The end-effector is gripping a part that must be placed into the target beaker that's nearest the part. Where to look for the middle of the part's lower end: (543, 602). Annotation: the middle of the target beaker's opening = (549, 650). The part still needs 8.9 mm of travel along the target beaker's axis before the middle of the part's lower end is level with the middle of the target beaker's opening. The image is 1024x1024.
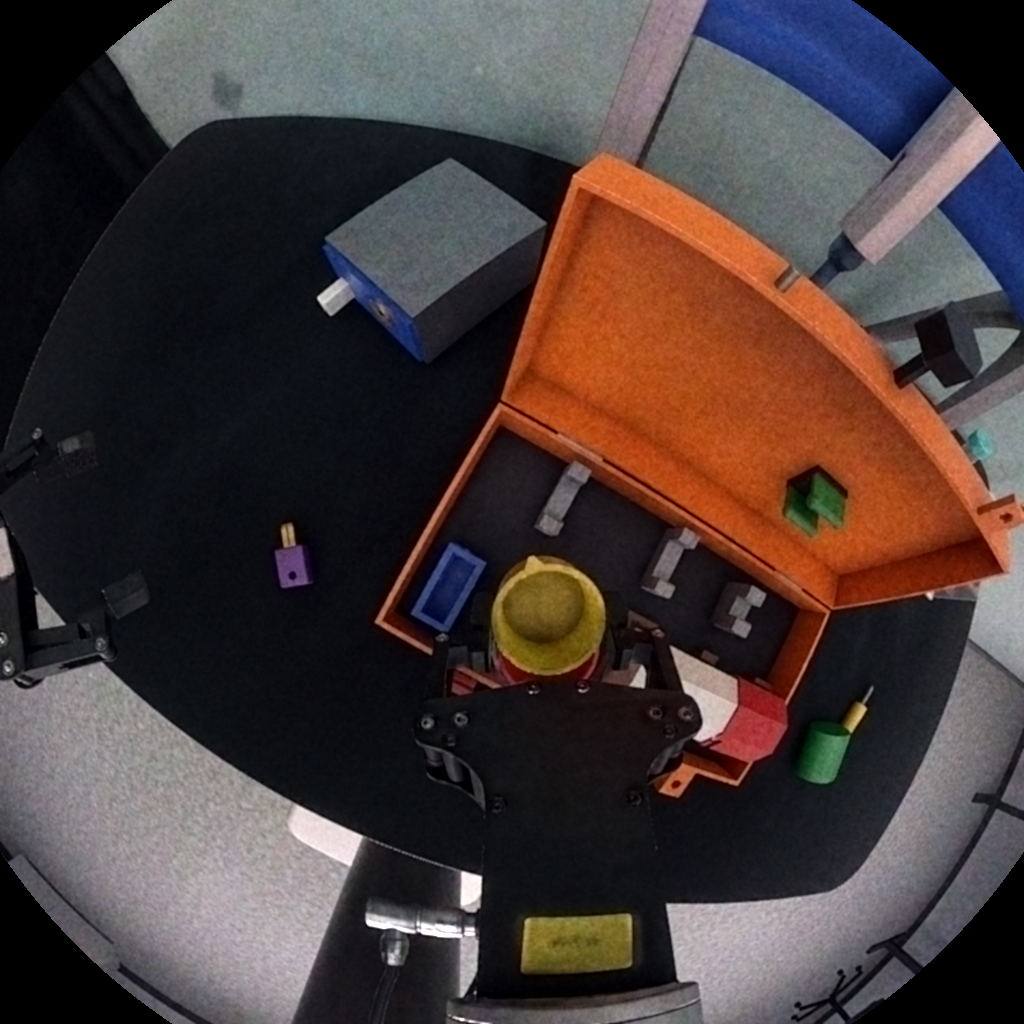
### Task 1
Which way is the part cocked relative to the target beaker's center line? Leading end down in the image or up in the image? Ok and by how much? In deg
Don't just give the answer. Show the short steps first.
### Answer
Leading end at (543, 602)
30 mm back along its center line: (547, 614)
If it were straight, that would be at (552, 612)
The difference has a component of 2.0 px down in the image
At about 2.2 px/mm, that's 2.0 / 2.2 = 0.9 mm
Its rear end leans asin(0.9 / 30) = 2° that way, so its leading end points up in the image
So: up, 2 degrees
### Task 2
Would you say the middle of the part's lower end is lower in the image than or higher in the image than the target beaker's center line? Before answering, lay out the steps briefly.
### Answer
Leading end at (543, 602), target beaker at (549, 650)
Gap along the axis ≈ 8.9 mm
Pushed straight in, it lands at (541, 600)
Its miss has a component of 50.9 px up in the image
Scale that way ≈ 1.8 px/mm
Offset = 50.9 / 1.8 = 28.3 mm
So: higher
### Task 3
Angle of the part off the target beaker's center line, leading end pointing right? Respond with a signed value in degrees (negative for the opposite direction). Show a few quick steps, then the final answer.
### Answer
Leading end at (543, 602)
30 mm back along its center line: (547, 614)
If it were straight, that would be at (552, 612)
The difference has a component of 5.0 px left
At about 2.23 px/mm, that's 5.0 / 2.23 = 2.2 mm
Its rear end leans asin(2.2 / 30) = 4° that way, so its leading end points right
So: +4
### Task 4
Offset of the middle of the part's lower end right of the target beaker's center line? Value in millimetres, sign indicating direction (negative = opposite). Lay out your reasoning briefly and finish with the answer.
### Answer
Leading end at (543, 602), target beaker at (549, 650)
Gap along the axis ≈ 8.9 mm
Pushed straight in, it lands at (541, 600)
Its miss has a component of 8.7 px left
Scale that way ≈ 1.84 px/mm
Offset = 8.7 / 1.84 = 4.7 mm
So: -4.7
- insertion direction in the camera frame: [-0.06, 0.06, 1.00]
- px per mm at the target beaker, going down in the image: 1.7
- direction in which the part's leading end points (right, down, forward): [0.02, 0.03, 1.00]
